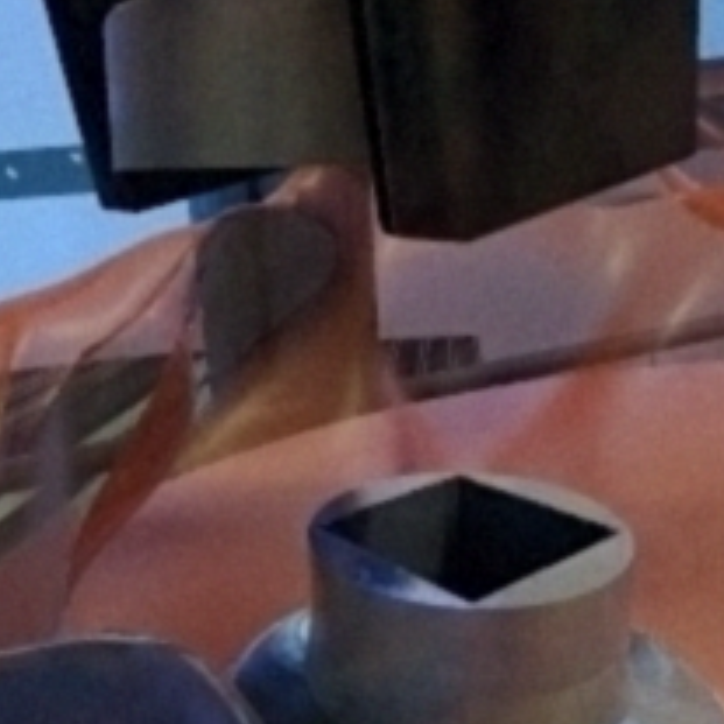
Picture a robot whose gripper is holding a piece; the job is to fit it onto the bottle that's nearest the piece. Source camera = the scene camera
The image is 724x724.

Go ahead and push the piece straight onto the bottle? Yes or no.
No. Swing the piece's rear end 2 degrees to the left, pivoting on its bottom. Move the piece 9.9 mm to the right and 4.1 mm further from the camera. Then slide it straight on.
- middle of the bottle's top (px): (464, 528)
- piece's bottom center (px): (351, 164)
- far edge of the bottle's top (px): (456, 471)
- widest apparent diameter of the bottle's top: 328 px
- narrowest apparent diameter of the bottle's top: 135 px
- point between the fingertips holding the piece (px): (333, 207)
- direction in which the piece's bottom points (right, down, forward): [0.02, 0.95, 0.30]
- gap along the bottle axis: 35.2 mm
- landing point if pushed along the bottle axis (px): (361, 544)
